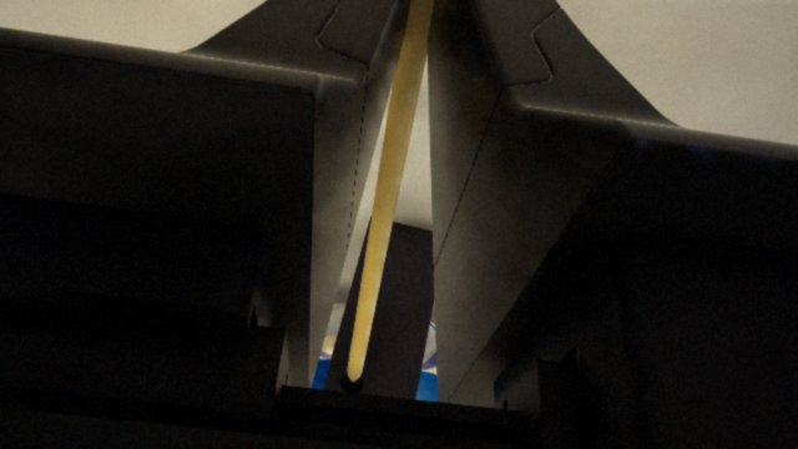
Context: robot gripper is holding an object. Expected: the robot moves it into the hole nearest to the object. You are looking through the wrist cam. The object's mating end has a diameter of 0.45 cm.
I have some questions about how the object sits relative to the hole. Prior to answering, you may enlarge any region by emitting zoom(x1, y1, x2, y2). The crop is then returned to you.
zoom(280, 319, 410, 449)
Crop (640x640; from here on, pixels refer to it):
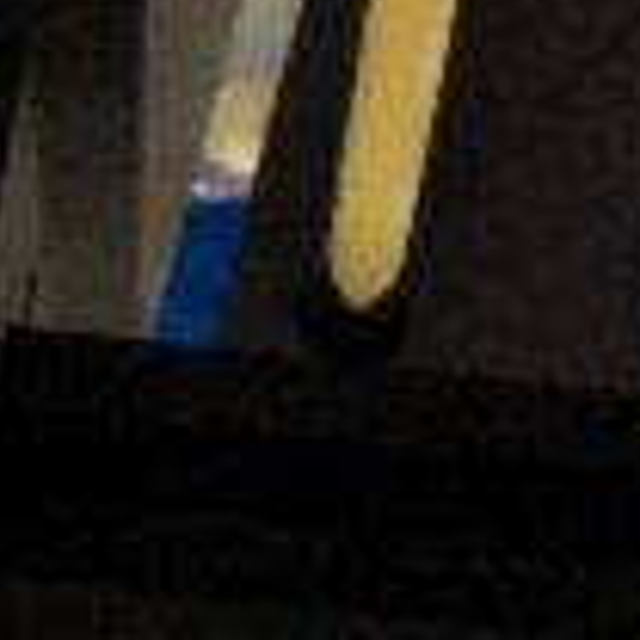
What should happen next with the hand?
Swing the object's back end 7° toward the viewer, pivoting on its leading end. Then guide it straight in.
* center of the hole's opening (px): [353, 308]
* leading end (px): [358, 295]
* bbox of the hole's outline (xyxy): [295, 252, 411, 365]
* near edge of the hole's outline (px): [342, 365]
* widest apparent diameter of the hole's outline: 117 px
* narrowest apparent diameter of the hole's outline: 113 px
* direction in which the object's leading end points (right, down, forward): [-0.14, 0.65, 0.75]
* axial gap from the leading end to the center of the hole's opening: 1.1 mm
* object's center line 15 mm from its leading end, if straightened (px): [376, 207]
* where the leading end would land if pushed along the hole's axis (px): [357, 301]
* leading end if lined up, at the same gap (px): [354, 302]
